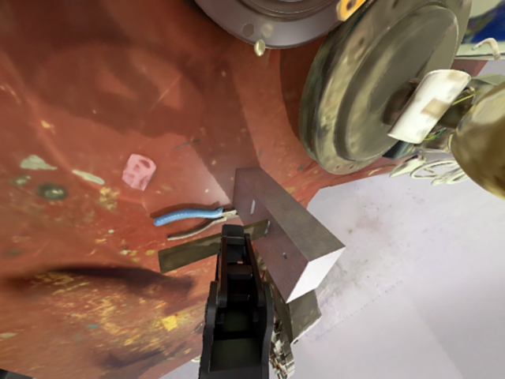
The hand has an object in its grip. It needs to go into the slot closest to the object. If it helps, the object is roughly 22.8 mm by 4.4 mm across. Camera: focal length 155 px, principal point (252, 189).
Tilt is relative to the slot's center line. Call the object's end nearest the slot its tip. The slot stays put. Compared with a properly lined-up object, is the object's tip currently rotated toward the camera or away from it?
The tip is rotated 7° away from the camera.
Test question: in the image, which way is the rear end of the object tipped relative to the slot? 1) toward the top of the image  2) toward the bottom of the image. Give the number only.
2
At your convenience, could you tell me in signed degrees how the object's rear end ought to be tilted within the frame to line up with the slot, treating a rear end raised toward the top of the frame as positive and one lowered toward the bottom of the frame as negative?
+3°
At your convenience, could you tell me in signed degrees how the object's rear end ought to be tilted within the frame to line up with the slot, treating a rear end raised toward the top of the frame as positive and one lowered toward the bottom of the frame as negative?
+3°
